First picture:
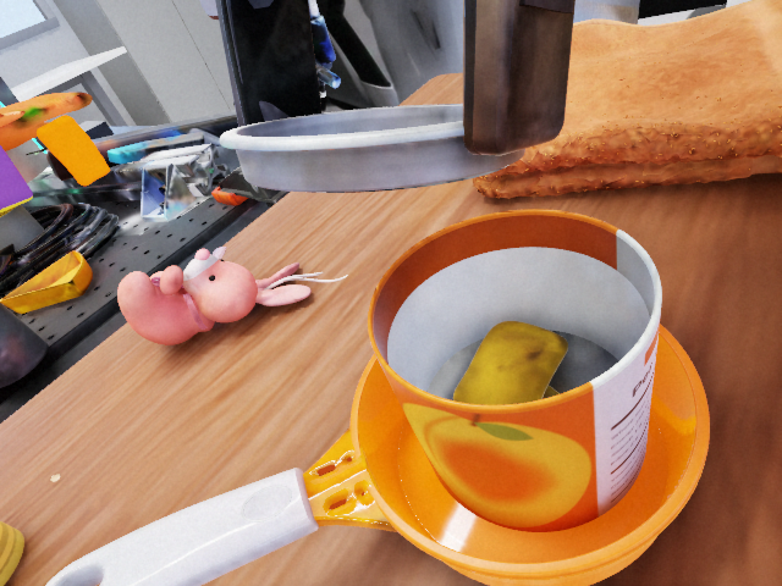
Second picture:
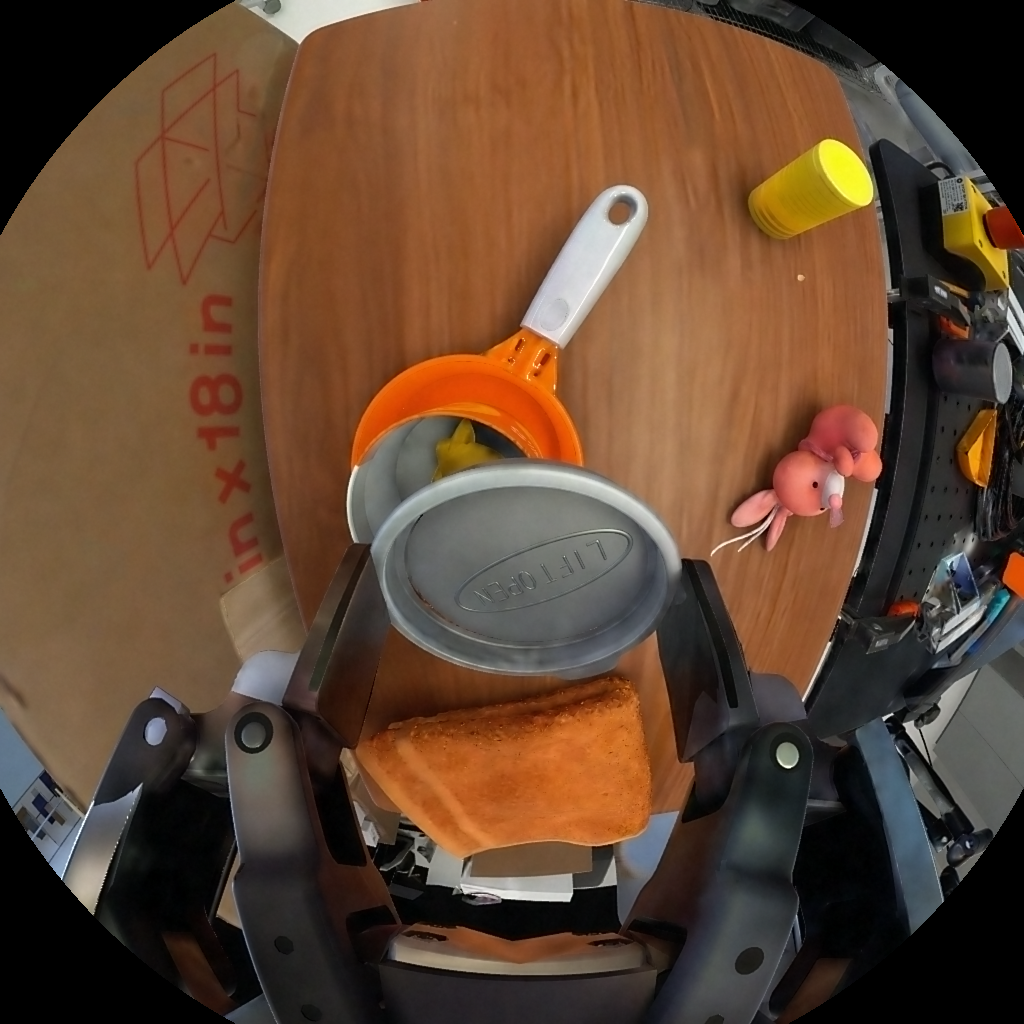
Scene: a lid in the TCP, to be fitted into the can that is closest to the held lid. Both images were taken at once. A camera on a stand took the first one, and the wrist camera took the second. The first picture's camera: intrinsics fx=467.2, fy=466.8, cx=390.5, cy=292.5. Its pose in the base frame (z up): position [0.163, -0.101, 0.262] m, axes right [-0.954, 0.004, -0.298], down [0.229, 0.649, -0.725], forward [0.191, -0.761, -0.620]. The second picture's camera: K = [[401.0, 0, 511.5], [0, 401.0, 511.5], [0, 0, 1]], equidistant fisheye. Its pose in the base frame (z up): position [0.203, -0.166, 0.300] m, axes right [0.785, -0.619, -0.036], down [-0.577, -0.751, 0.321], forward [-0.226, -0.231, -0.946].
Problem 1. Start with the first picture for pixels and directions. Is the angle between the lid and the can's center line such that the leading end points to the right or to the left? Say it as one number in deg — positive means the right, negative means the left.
-14

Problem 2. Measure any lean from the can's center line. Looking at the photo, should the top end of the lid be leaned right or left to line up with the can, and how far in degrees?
Left, 14°

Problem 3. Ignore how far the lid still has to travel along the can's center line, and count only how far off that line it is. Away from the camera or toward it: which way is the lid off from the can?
away

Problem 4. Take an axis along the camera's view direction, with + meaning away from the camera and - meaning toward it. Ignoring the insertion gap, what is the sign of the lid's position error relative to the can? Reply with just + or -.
+

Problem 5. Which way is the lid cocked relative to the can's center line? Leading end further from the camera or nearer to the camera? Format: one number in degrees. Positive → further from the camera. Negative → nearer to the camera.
-15
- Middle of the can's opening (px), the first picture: (499, 289)
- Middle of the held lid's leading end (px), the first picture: (383, 162)
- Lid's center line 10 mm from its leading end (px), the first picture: (379, 114)
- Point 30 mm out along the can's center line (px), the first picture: (475, 172)
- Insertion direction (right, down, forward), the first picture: [0.30, 0.73, 0.62]
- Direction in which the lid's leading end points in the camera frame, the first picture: [0.07, 0.90, 0.43]
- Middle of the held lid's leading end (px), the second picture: (526, 571)
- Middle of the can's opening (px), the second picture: (445, 519)
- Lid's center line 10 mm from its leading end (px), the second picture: (525, 606)
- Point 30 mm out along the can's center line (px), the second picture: (420, 563)
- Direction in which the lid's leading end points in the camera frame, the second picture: [0.05, -0.63, 0.78]
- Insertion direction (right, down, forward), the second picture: [0.04, -0.32, 0.95]
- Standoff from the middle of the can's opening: 30.1 mm
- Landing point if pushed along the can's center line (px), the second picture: (526, 524)
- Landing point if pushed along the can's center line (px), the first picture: (418, 266)
